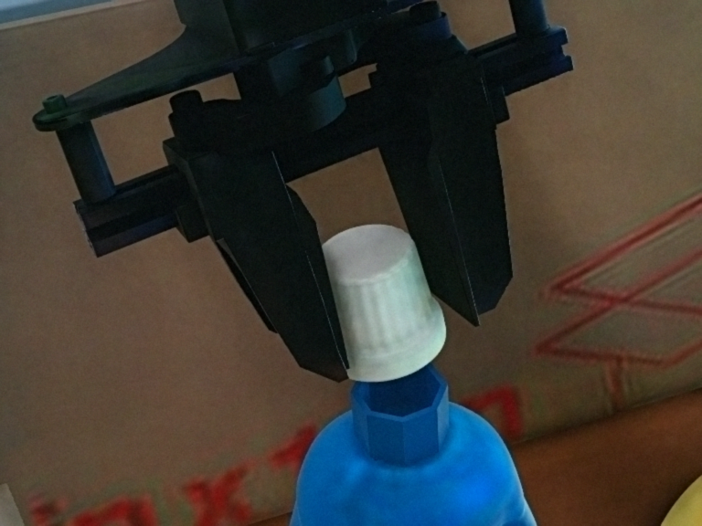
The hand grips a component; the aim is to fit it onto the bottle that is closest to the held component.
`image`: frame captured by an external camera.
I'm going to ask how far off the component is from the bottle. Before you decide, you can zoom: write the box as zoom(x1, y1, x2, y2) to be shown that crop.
zoom(230, 180, 490, 440)
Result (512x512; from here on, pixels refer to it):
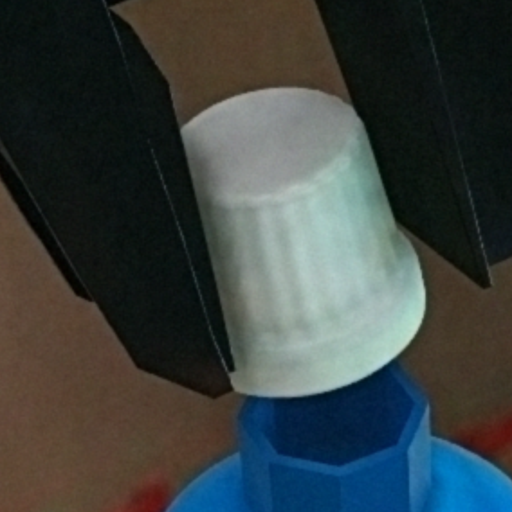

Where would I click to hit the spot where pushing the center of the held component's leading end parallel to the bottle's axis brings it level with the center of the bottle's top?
[311, 398]

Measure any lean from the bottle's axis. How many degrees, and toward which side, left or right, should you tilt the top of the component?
8 degrees, right

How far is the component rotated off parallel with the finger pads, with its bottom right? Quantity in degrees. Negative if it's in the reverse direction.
0

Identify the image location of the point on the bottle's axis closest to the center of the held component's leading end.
[328, 333]

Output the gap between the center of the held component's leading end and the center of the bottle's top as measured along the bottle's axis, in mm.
10.9 mm

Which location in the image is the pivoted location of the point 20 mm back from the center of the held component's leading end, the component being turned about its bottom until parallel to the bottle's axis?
[295, 172]

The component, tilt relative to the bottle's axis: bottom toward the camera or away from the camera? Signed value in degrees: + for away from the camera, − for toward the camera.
-3

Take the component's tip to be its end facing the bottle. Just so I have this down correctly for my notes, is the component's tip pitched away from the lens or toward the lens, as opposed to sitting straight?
Toward

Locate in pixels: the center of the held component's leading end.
[305, 322]

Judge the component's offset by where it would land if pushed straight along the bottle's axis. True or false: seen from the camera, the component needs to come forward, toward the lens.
True

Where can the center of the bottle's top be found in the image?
[333, 409]

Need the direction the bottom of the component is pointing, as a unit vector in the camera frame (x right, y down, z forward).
[0.20, 0.81, 0.55]

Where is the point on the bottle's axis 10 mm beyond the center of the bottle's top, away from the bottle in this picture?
[328, 339]
